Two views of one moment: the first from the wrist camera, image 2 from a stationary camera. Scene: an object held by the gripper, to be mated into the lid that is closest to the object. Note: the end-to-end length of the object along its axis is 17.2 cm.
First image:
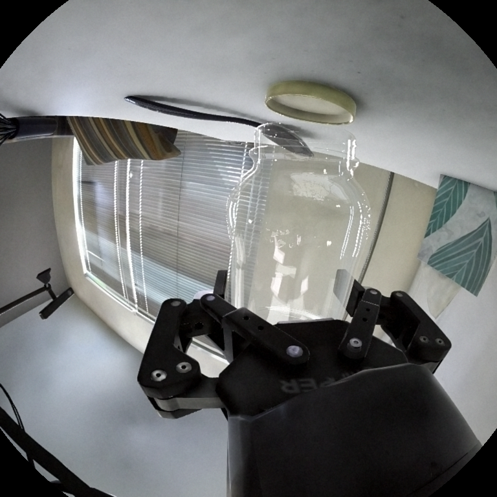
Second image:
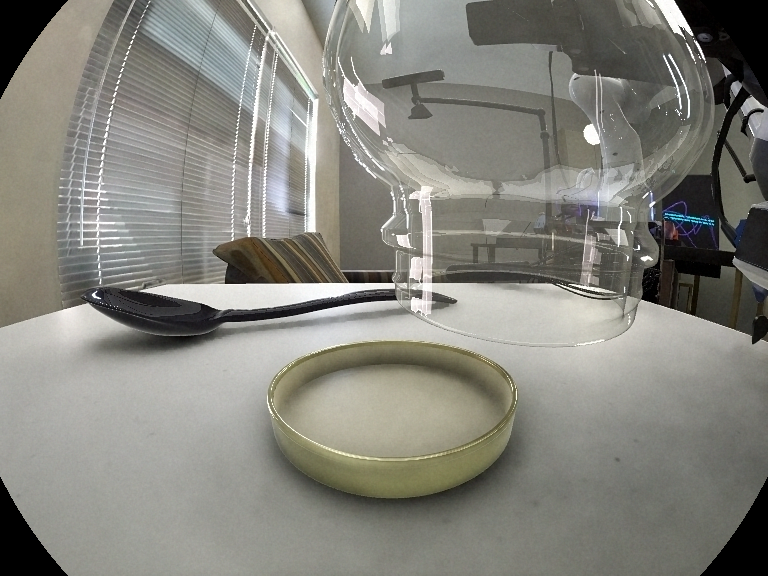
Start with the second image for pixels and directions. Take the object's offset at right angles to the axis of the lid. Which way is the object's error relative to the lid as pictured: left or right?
Right
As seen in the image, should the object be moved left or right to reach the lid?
Left
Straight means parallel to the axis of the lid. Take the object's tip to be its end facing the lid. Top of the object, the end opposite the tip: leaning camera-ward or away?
Camera-ward
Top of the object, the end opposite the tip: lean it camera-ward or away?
Away
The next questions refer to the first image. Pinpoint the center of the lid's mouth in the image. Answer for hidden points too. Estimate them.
(309, 111)
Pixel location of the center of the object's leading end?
(305, 133)
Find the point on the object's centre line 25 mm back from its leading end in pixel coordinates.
(303, 174)
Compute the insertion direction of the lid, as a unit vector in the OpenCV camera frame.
[0.14, -0.91, -0.38]
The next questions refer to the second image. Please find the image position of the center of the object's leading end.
(516, 295)
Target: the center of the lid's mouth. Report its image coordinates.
(392, 379)
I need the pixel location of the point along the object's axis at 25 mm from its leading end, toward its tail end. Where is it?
(521, 190)
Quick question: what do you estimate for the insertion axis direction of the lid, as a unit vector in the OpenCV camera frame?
[0.01, 0.99, 0.15]
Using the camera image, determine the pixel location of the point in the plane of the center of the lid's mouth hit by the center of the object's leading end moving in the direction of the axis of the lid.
(506, 383)
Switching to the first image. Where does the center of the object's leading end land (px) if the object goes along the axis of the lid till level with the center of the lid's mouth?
(310, 97)
